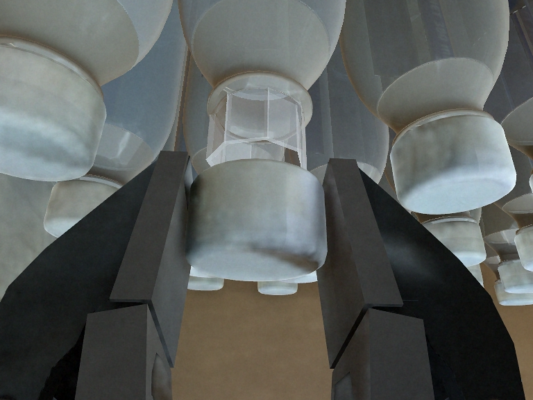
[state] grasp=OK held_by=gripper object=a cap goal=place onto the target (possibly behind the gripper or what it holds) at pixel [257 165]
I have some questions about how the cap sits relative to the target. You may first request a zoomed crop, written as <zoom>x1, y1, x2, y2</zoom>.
<zoom>150, 40, 420, 310</zoom>
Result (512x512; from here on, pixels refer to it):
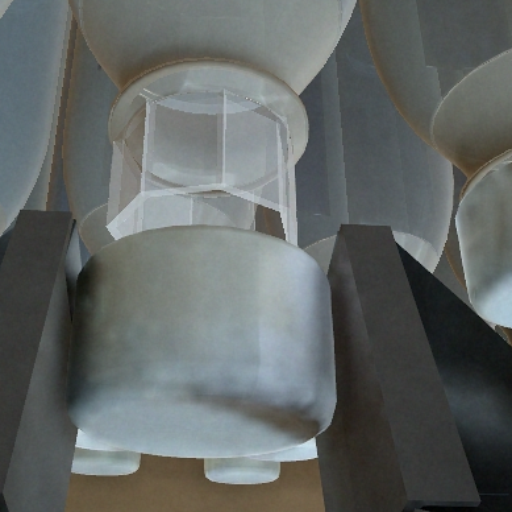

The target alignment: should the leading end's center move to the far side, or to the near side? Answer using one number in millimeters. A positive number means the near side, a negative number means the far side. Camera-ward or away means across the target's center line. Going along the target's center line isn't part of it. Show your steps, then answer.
Leading end at (203, 292), target at (204, 237)
Gap along the axis ≈ 9.7 mm
Pushed straight on, it lands at (205, 227)
Its miss has a component of 10.1 px to the near side
Scale that way ≈ 3.63 px/mm
Offset = 10.1 / 3.63 = 2.8 mm
Answer: -2.8

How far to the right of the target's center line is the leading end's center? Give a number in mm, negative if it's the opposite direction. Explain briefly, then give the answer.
Leading end at (203, 292), target at (204, 237)
Gap along the axis ≈ 9.7 mm
Pushed straight on, it lands at (205, 227)
Its miss has a component of 0.6 px right
Scale that way ≈ 7.26 px/mm
Offset = 0.6 / 7.26 = 0.1 mm
Answer: 0.1
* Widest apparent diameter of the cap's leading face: 253 px
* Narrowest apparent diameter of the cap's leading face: 118 px
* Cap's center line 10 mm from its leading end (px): (202, 364)
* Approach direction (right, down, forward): [0.01, -0.92, 0.40]
